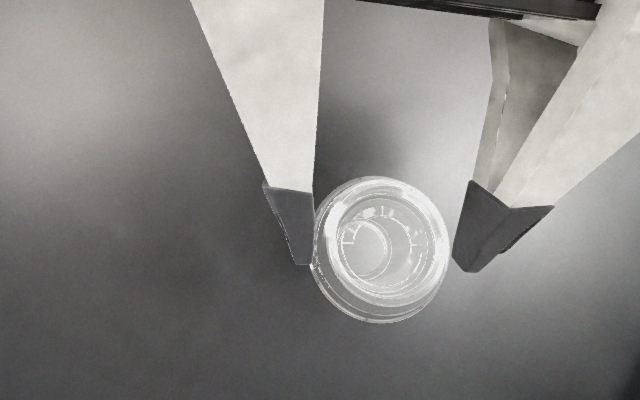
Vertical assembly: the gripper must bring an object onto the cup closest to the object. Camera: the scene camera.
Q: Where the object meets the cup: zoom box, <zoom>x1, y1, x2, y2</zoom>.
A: <zoom>250, 140, 490, 380</zoom>
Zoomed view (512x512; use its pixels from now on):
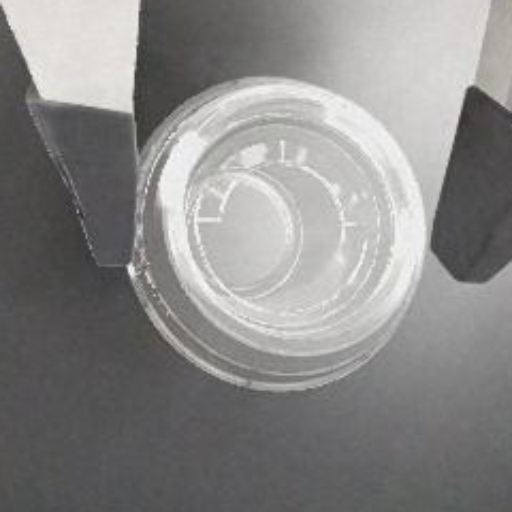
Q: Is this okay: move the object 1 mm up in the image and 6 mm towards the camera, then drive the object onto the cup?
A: Not yet. That move goes the wrong way. Tilt the object's tail end 3° away from the camera, pivoting on its leading end. Shift the object 1 mm up in the image and 6 mm away from the camera. Then slide it straight on.
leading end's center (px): [274, 228]
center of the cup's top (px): [299, 215]
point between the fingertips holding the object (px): [281, 240]
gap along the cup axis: 4 mm
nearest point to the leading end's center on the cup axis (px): [307, 212]
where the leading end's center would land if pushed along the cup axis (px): [267, 230]
